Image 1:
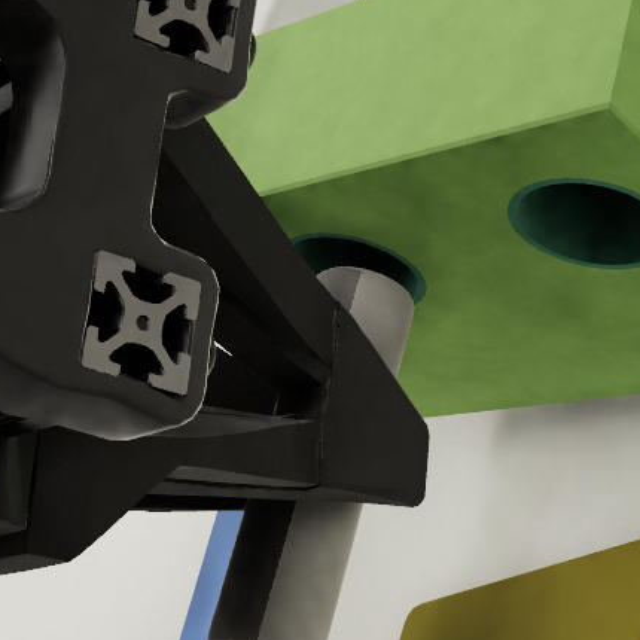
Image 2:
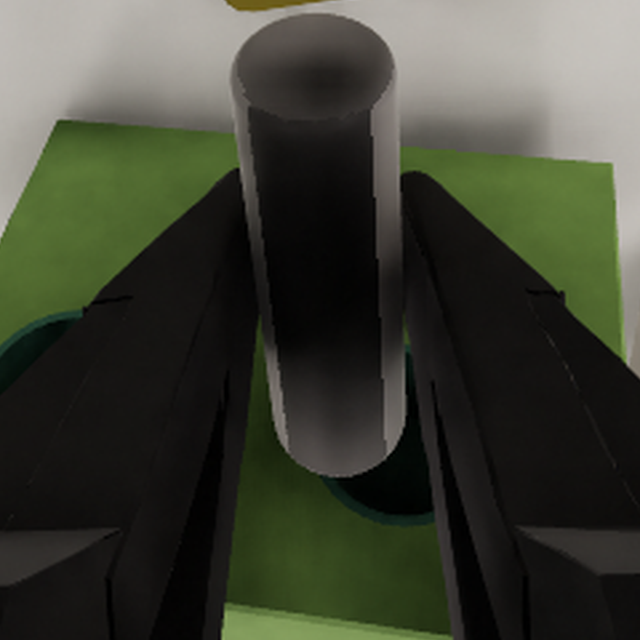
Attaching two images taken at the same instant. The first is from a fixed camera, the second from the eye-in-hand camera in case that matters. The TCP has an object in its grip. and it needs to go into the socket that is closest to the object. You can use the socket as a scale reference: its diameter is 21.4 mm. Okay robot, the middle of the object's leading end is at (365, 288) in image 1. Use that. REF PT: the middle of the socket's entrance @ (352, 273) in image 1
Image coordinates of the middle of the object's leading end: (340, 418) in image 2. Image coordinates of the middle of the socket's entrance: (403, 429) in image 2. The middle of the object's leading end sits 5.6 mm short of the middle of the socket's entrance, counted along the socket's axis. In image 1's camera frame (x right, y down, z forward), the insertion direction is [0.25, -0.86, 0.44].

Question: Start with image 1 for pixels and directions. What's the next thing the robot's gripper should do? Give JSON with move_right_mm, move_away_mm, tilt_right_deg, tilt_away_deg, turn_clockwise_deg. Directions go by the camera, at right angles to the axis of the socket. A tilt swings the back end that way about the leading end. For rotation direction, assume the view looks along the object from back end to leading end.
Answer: {"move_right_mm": -2.6, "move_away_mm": 7.5, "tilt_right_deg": 0, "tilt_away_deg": 0, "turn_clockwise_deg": 0}
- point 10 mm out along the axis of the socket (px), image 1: (336, 328)
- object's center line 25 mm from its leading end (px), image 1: (323, 438)
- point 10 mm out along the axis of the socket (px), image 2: (401, 381)
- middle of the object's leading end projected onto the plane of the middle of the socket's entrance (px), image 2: (342, 445)
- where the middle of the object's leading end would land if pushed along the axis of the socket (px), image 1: (374, 256)
